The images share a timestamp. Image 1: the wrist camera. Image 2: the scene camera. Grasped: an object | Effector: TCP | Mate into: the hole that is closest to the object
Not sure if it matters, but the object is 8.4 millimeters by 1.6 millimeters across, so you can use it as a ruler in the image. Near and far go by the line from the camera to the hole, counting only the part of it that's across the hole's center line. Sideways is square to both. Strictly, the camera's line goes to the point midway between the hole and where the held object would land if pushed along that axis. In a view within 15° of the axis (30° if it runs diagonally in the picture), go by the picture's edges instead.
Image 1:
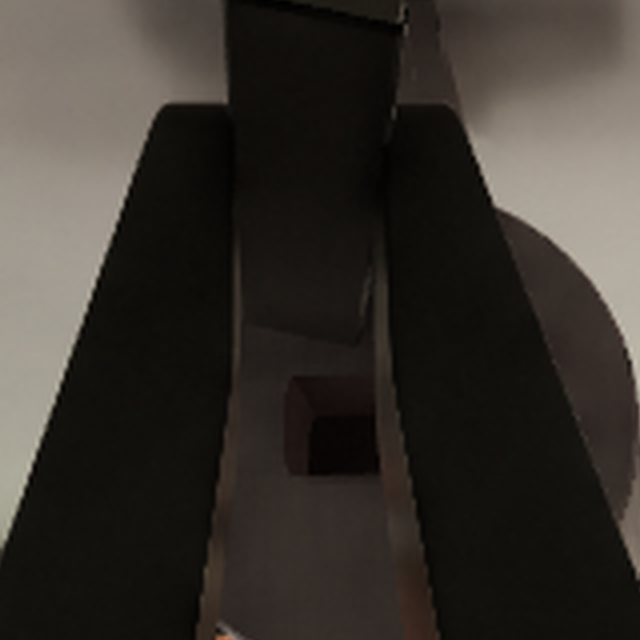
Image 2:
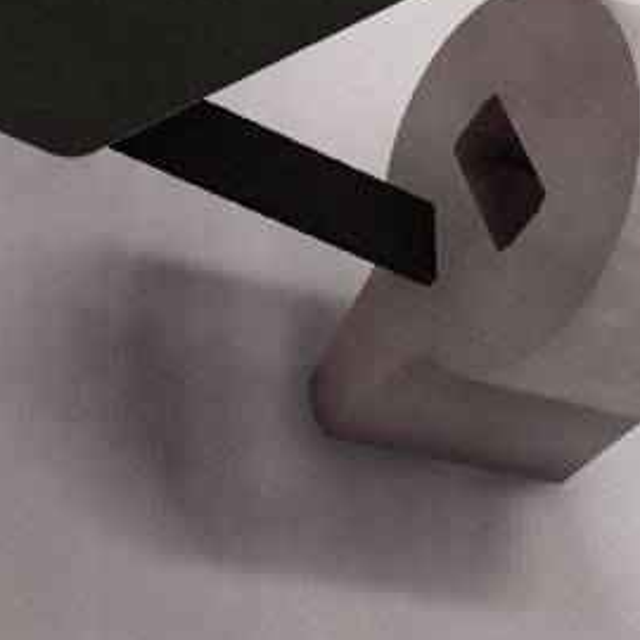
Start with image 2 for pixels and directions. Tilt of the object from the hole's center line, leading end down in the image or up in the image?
Down
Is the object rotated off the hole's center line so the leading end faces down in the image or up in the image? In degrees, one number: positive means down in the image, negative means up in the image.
8
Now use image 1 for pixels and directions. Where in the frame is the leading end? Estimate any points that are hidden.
[301, 325]
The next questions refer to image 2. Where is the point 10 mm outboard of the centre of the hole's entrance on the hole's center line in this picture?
[403, 142]
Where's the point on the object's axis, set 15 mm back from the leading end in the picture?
[281, 177]
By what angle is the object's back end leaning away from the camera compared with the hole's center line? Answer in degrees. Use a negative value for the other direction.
6
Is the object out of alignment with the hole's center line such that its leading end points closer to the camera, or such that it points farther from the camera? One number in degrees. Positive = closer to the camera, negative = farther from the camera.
6
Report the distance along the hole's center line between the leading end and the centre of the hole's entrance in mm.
5 mm
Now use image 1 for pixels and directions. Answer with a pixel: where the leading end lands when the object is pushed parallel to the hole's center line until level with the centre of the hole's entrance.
[312, 345]
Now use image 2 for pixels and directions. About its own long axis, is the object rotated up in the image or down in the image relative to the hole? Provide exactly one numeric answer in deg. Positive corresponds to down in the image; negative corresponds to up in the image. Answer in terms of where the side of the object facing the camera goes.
12
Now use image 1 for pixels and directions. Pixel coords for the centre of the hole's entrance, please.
[383, 423]
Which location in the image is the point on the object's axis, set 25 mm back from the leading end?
[306, 221]
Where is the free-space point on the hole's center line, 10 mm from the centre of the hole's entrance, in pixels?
[364, 385]
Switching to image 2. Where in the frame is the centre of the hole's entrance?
[497, 171]
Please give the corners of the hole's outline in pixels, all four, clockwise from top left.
[494, 89], [548, 198], [500, 257], [451, 146]
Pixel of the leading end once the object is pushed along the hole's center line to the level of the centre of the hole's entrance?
[478, 258]
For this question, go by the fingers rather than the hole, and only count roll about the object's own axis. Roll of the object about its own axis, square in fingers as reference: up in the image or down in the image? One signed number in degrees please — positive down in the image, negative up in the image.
13
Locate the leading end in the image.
[432, 245]
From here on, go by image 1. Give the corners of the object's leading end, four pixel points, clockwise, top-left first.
[244, 301], [364, 327], [359, 349], [239, 324]
